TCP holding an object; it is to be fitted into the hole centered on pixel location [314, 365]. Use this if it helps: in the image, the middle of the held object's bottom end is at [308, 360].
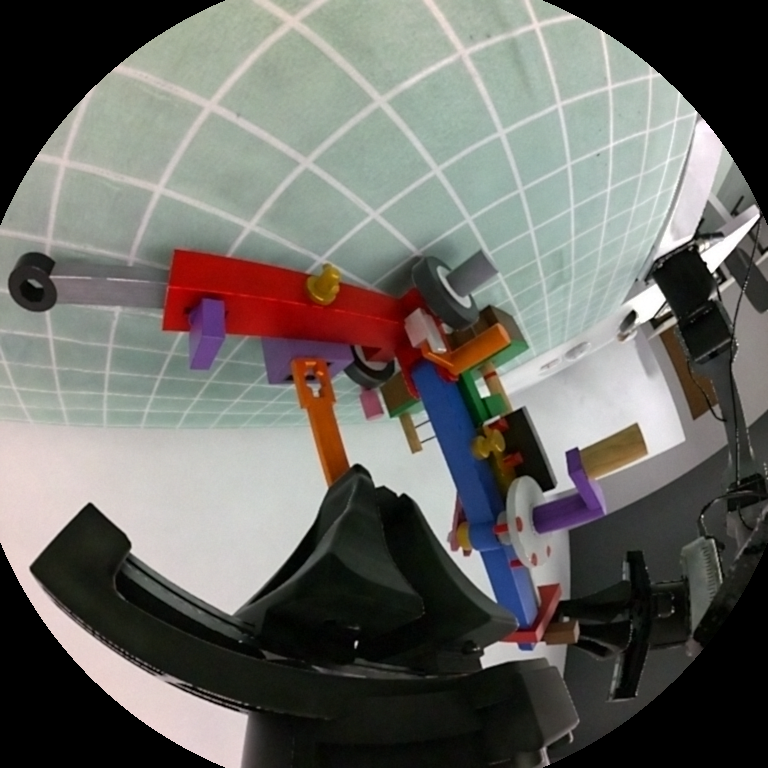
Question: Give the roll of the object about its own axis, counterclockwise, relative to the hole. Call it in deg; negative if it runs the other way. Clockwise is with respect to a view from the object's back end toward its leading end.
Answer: 4.8

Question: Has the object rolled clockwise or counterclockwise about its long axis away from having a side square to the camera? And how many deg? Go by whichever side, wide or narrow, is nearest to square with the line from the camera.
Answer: Clockwise, 29.7°

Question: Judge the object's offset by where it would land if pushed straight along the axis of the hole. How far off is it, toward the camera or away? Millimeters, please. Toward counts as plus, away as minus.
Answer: +13.3 mm

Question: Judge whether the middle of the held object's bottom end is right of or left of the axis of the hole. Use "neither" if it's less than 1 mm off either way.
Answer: Left

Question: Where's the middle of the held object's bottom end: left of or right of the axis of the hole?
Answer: Left

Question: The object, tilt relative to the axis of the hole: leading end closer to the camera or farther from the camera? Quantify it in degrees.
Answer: Farther, 0.6°
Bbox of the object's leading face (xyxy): [290, 358, 325, 363]
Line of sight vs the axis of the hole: 65.2°
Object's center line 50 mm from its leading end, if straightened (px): [334, 455]
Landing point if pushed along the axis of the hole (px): [306, 356]
